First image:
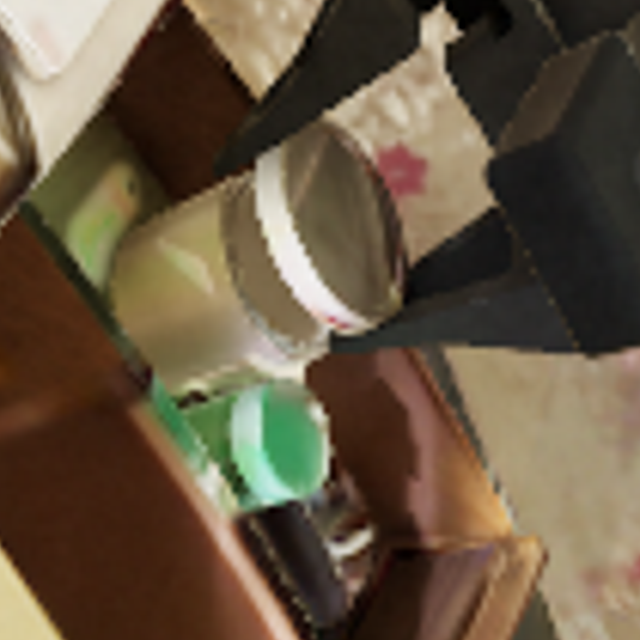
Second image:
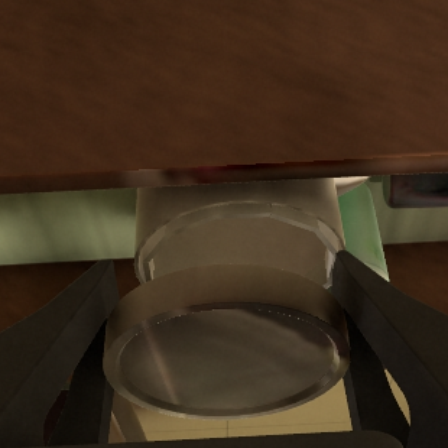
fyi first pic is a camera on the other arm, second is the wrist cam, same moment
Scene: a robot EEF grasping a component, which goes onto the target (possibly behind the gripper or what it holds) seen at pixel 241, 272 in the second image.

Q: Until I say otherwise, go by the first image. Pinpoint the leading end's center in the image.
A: (322, 228)
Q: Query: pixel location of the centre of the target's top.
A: (288, 261)
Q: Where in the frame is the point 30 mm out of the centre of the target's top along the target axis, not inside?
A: (368, 225)
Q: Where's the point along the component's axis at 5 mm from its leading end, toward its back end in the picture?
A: (335, 221)
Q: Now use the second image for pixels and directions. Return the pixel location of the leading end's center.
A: (227, 333)
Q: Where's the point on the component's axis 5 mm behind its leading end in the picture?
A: (227, 353)
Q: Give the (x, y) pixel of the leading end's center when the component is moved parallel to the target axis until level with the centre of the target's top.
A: (224, 273)
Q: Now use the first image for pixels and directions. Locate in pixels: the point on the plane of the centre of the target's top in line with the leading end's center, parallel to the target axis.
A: (280, 247)
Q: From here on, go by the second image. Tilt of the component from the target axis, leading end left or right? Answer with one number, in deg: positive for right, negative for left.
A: 0
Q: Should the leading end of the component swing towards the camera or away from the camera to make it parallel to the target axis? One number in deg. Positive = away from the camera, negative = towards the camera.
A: -3
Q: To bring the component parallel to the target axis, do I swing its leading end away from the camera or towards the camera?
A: Towards
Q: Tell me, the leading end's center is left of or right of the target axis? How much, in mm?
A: 4.2 mm left
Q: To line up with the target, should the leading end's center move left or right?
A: Right
